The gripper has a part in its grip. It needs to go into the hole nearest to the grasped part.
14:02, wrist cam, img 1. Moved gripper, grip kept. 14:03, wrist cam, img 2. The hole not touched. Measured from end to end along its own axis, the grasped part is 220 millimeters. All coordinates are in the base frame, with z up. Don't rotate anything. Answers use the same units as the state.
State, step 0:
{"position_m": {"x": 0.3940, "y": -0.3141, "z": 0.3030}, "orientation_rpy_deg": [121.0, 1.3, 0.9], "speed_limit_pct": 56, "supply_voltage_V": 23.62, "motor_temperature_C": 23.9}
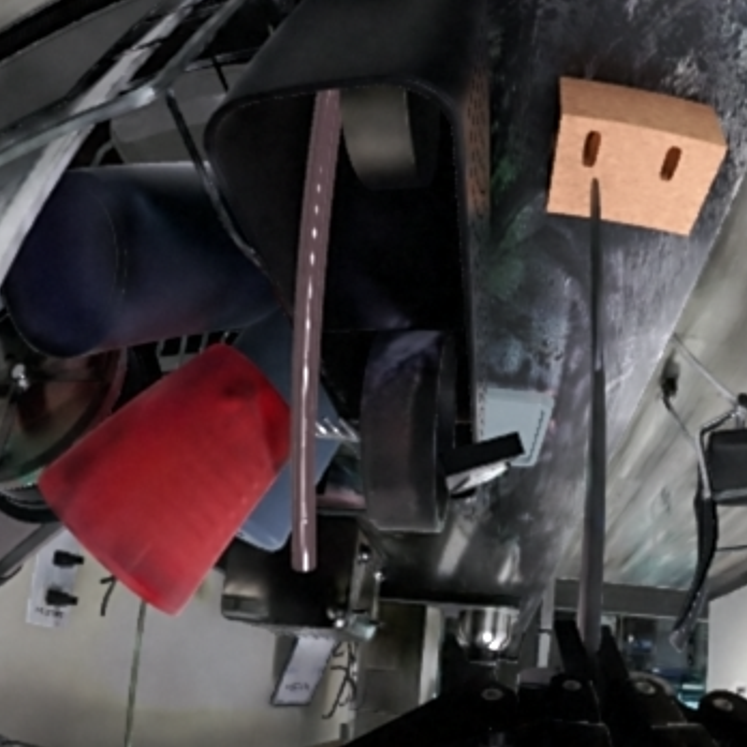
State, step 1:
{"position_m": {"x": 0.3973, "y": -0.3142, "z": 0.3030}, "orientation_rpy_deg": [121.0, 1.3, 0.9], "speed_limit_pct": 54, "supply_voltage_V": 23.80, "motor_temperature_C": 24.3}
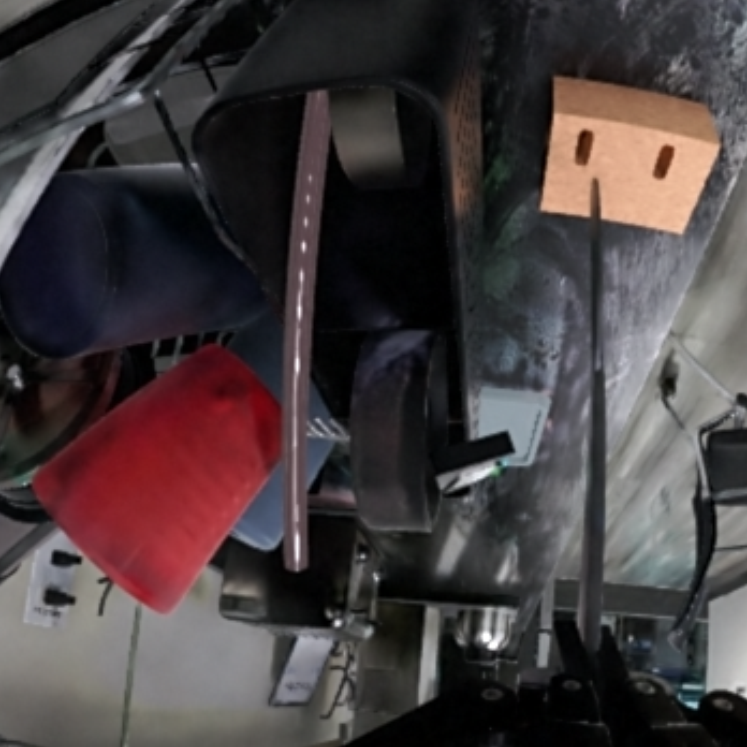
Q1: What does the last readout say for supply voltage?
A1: 23.80 V
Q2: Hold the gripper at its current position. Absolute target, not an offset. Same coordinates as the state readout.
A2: {"x": 0.3973, "y": -0.3142, "z": 0.3030}
